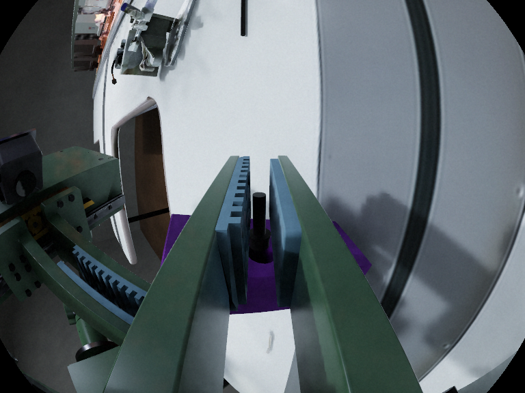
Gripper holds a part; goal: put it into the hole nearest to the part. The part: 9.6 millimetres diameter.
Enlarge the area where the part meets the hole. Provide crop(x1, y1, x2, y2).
crop(200, 150, 330, 280)
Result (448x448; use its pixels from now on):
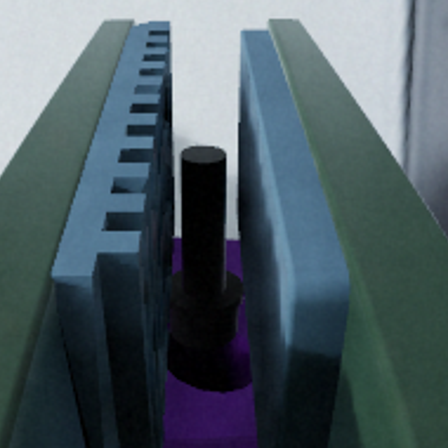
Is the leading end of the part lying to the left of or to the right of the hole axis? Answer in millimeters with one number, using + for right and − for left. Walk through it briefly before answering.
Leading end at (203, 328), hole at (210, 355)
Gap along the axis ≈ 4.3 mm
Pushed straight in, it lands at (197, 353)
Its miss has a component of 13.5 px left
Scale that way ≈ 7.99 px/mm
Offset = 13.5 / 7.99 = 1.7 mm
Final answer: -1.7
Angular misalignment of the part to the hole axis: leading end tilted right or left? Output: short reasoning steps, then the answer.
Leading end at (203, 328)
20 mm back along its center line: (203, 179)
If it were straight, that would be at (241, 186)
The difference has a component of 38.3 px left
At about 9.29 px/mm, that's 38.3 / 9.29 = 4.1 mm
Its tail end leans asin(4.1 / 20) = 12° that way, so its leading end points right
Final answer: Right
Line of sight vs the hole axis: 49°
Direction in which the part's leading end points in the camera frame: [-0.01, 0.92, 0.40]
